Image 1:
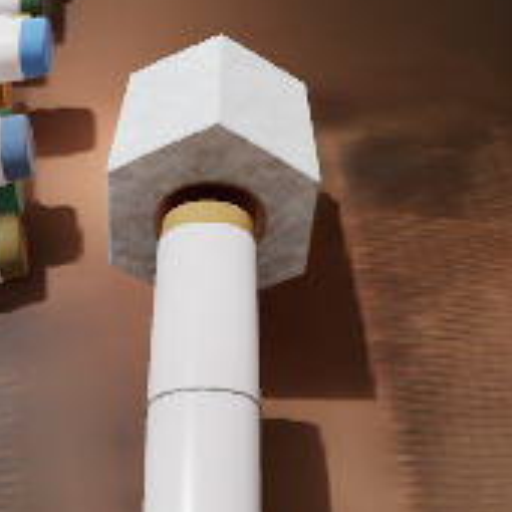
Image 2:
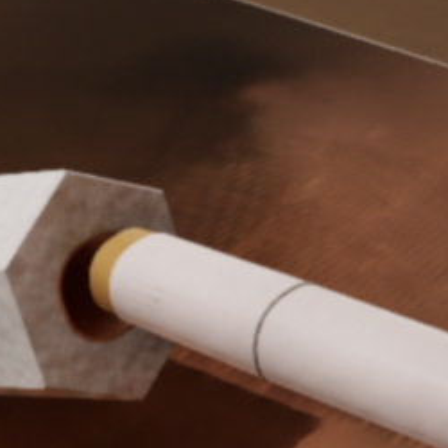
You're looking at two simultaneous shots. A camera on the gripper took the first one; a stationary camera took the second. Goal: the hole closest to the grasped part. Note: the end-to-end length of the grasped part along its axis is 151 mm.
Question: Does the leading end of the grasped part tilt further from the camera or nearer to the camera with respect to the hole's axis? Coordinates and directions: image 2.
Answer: Nearer
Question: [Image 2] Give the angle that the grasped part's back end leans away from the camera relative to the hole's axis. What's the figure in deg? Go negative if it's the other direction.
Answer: 8
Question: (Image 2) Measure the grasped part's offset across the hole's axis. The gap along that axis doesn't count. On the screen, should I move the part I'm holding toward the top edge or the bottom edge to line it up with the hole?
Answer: bottom
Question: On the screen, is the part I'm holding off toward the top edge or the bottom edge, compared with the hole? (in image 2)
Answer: top
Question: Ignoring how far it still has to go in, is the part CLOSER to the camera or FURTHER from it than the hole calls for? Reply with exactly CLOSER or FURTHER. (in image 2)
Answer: CLOSER
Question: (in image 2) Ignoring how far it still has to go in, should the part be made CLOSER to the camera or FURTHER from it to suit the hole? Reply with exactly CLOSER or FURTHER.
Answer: FURTHER
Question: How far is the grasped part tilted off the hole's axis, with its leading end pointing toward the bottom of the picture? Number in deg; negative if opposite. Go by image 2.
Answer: -17
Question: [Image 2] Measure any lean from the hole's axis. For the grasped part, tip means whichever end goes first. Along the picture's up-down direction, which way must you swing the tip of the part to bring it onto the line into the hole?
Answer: Downward
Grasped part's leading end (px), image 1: (207, 222)
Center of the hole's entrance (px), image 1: (210, 222)
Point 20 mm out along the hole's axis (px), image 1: (207, 287)
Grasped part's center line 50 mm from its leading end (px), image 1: (202, 499)
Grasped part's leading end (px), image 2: (119, 267)
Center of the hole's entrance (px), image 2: (105, 287)
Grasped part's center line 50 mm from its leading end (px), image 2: (363, 359)
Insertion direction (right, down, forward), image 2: [-0.71, -0.01, 0.71]
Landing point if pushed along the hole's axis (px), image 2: (96, 267)
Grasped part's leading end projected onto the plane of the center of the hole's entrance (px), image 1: (208, 205)
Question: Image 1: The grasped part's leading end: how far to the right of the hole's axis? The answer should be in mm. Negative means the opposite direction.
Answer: -0.4
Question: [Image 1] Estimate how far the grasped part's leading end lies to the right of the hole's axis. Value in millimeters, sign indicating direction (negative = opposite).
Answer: -0.4
